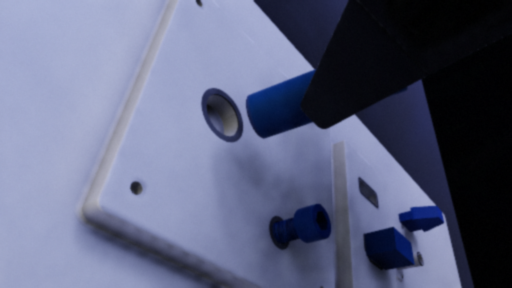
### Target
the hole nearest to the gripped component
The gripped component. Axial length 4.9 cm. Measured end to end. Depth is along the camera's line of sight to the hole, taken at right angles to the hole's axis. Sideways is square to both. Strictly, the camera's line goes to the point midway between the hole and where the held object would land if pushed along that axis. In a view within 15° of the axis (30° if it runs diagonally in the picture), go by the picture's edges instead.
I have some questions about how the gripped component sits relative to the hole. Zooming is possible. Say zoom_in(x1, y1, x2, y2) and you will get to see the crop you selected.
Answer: zoom_in(170, 50, 340, 220)
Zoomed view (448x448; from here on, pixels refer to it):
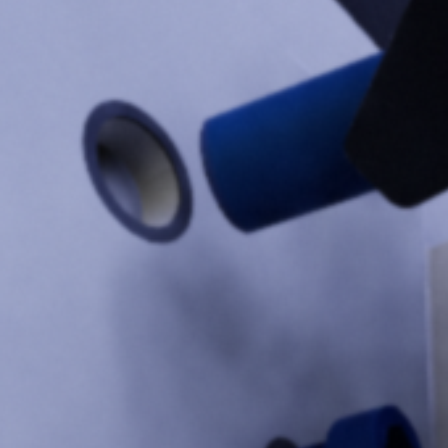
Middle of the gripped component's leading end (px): [226, 176]
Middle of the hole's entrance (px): [140, 171]
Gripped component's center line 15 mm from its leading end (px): [331, 138]
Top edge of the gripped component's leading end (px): [204, 119]
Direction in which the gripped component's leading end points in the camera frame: [-0.89, 0.30, 0.35]
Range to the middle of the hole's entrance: 14.7 cm
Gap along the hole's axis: 14.6 mm
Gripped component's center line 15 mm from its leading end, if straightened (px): [318, 129]
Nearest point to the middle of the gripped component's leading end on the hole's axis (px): [217, 128]
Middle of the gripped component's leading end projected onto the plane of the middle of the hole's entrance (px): [148, 217]

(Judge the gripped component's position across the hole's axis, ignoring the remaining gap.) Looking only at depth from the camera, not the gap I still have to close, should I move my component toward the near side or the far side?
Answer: Toward the far side.

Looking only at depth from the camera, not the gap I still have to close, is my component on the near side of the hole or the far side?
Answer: It's on the near side.

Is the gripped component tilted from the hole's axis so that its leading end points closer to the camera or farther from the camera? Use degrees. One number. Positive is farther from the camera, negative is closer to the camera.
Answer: -12

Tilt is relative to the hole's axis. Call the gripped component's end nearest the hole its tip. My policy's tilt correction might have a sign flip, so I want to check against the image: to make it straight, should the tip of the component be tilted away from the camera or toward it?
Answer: The tip should be tilted away from the camera.

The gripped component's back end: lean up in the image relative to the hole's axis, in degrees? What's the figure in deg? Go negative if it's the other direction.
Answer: -7

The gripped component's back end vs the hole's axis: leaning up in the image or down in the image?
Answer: Down
